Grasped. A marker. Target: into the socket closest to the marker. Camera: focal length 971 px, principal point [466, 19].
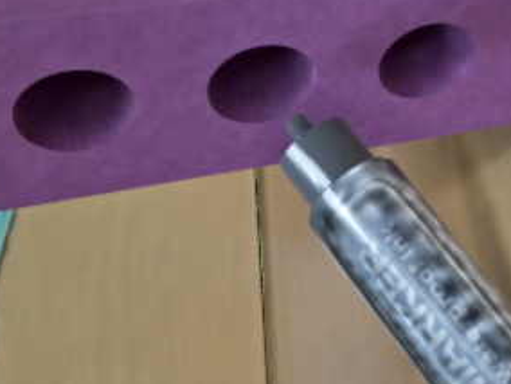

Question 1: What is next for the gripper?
Tilt the marker's rear end 20° left and 16° towards the camera, pivoting on its leading end. Shift the marker 3 mm left. Then slide it straight in.
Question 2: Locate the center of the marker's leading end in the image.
[290, 116]
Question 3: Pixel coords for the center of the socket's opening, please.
[262, 85]
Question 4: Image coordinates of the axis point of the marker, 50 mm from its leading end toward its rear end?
[457, 328]
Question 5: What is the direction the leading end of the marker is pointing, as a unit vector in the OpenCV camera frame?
[-0.63, -0.69, 0.36]
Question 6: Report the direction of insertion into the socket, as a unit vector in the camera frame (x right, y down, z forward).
[-0.33, -0.65, 0.68]
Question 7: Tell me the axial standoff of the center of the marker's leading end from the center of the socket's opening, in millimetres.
10 mm
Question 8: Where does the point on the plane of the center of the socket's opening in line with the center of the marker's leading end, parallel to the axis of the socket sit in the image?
[279, 78]
